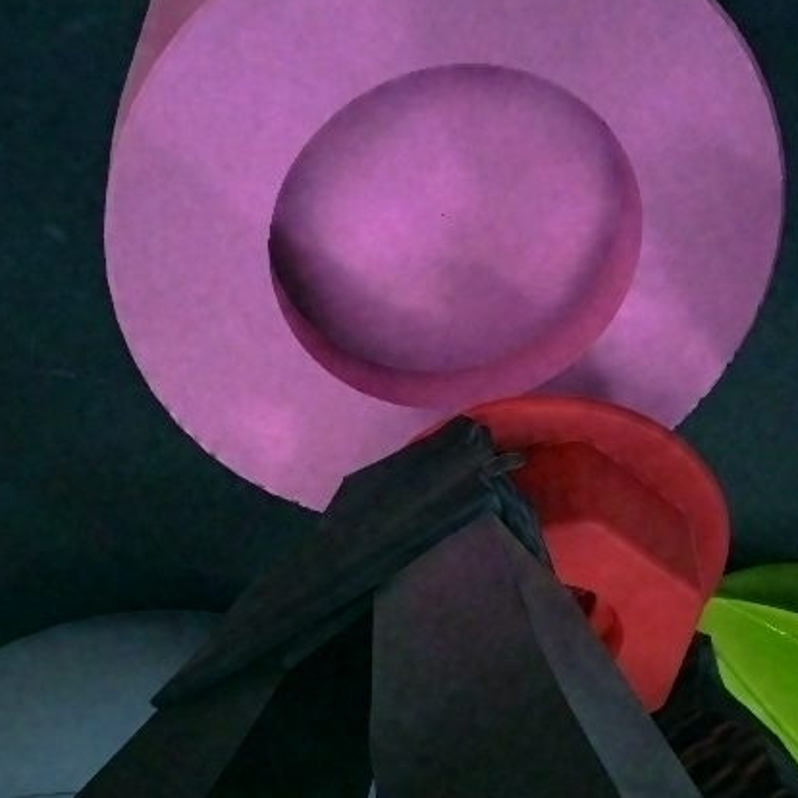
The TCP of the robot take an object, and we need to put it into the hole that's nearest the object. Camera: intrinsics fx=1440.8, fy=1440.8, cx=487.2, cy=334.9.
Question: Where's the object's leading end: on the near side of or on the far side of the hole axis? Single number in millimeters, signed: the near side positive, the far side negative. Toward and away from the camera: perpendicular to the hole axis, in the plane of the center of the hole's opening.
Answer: -24.2

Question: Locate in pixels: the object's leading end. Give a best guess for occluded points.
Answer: x=542, y=540

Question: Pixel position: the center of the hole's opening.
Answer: x=459, y=247

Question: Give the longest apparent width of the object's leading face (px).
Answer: 371

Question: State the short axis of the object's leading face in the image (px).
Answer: 280

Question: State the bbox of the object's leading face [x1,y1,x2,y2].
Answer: [356, 389, 726, 671]

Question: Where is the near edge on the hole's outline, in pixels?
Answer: x=395, y=77

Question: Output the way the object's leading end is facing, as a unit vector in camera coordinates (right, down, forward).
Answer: [-0.02, -0.55, 0.84]

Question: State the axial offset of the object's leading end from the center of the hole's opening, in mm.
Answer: 14.8

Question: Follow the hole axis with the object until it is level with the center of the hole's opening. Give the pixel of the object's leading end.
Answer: x=510, y=454

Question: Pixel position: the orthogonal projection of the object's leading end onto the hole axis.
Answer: x=489, y=320
